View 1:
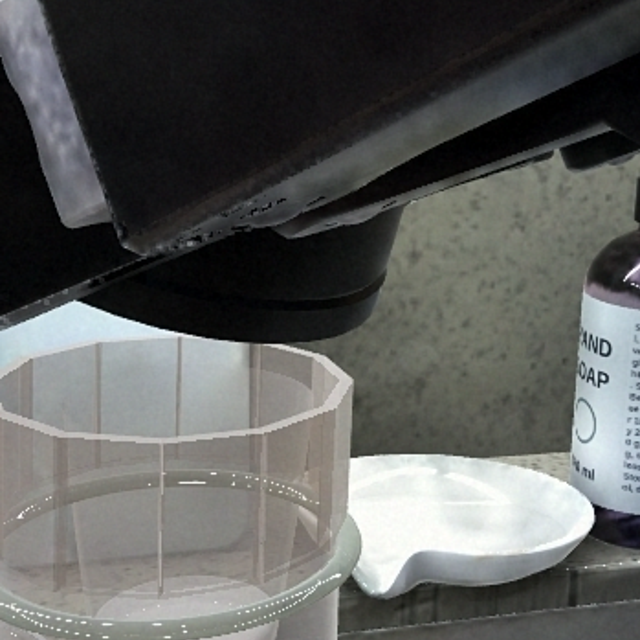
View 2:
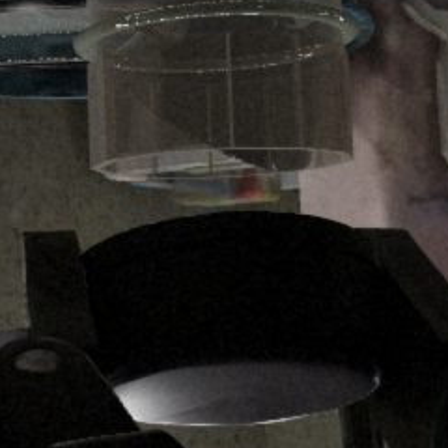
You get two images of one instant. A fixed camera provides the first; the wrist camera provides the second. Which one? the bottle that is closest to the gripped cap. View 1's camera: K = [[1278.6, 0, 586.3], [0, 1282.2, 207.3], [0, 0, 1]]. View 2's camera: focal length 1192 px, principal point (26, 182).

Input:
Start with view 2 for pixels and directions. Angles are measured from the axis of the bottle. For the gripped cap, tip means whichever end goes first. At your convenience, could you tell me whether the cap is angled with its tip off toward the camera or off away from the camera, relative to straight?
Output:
Away
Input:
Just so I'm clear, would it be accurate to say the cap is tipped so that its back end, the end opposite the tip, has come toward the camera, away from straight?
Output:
Yes
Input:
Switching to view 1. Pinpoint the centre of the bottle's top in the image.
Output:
(172, 381)
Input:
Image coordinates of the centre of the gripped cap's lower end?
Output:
(177, 241)
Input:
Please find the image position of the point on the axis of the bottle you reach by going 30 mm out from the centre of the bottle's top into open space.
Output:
(178, 81)
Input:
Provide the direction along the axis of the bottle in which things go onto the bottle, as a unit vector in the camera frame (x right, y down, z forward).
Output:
[-0.07, 0.98, 0.16]
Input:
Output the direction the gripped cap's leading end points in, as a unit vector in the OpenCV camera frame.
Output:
[-0.37, 0.90, 0.25]
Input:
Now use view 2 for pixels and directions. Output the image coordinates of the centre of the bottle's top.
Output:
(220, 164)
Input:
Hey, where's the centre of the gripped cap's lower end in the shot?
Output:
(220, 268)
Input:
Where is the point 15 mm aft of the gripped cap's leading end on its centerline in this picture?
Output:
(231, 375)
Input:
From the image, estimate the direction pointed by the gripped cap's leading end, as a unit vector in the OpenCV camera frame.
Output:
[-0.02, -0.91, 0.41]
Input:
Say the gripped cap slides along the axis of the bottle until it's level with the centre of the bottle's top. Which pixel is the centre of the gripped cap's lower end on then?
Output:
(216, 164)
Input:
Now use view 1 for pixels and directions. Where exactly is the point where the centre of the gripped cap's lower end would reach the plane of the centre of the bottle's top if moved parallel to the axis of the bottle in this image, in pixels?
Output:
(174, 379)
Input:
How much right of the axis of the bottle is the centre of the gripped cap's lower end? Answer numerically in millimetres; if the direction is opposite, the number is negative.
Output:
+0.2
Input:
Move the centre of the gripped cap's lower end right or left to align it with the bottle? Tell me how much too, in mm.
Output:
Left, 0.2 mm
